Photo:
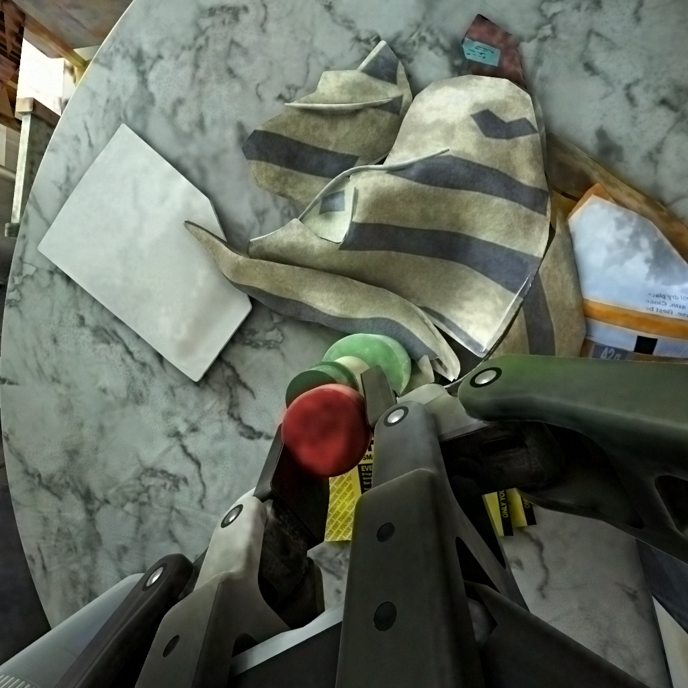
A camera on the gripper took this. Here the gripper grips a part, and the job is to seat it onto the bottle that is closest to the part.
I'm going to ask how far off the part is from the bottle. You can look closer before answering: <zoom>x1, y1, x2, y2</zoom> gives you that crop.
<zoom>240, 260, 450, 470</zoom>
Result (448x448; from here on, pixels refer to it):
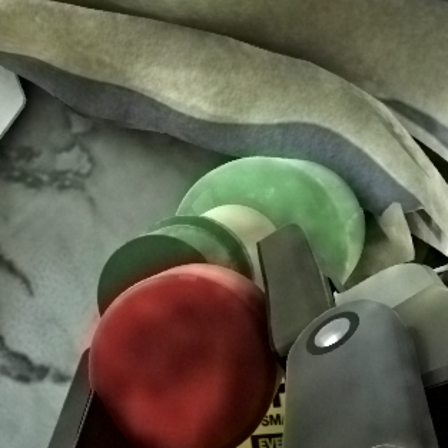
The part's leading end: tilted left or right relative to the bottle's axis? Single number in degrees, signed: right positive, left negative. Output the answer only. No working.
0
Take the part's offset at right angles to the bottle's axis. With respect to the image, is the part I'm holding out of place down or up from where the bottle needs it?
down
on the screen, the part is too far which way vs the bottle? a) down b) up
a
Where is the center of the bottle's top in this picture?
(157, 298)
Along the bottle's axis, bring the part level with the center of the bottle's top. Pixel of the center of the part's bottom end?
(209, 339)
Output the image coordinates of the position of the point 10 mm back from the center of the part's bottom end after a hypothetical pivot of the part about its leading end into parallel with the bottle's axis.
(184, 365)
